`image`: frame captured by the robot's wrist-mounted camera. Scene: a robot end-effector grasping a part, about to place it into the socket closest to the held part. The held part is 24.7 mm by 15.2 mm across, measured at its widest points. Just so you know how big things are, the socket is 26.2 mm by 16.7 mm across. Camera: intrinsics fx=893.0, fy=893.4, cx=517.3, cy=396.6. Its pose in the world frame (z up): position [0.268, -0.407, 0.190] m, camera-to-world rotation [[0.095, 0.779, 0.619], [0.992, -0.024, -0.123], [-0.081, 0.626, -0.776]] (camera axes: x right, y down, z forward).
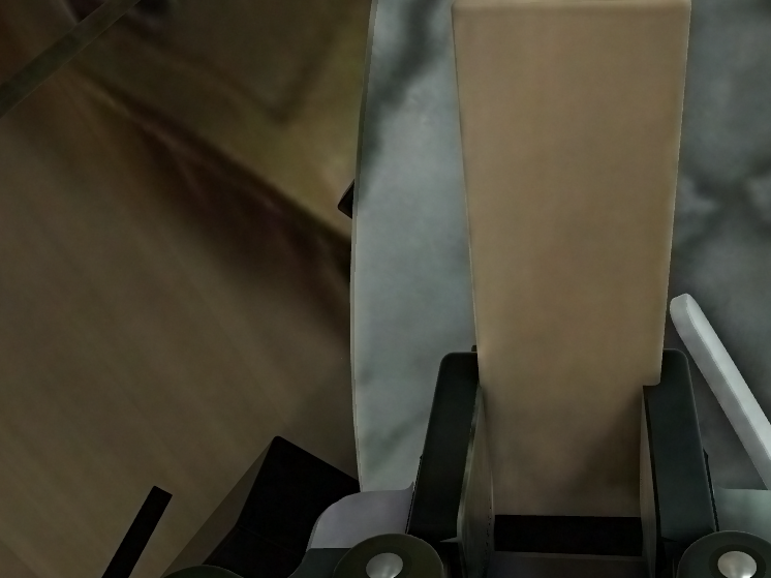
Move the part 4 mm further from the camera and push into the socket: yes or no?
No. That move goes the wrong way. Move the part 4 mm nearer to the camera. Then guide it straight in.
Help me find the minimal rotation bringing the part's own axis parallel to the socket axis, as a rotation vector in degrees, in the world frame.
[0, 0, 0]
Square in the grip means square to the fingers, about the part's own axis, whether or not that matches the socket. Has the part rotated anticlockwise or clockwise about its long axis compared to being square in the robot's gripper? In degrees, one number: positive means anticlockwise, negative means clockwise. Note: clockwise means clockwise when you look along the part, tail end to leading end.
0
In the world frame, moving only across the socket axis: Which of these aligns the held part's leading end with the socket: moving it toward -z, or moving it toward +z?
+z
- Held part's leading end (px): (569, 484)
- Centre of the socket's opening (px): (566, 513)
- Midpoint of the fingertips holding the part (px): (569, 401)
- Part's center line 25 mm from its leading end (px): (569, 358)
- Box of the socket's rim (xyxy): [478, 474, 651, 556]
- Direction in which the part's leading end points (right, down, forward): [0.03, 0.78, 0.63]
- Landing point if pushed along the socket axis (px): (569, 497)
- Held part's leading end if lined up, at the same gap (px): (566, 500)
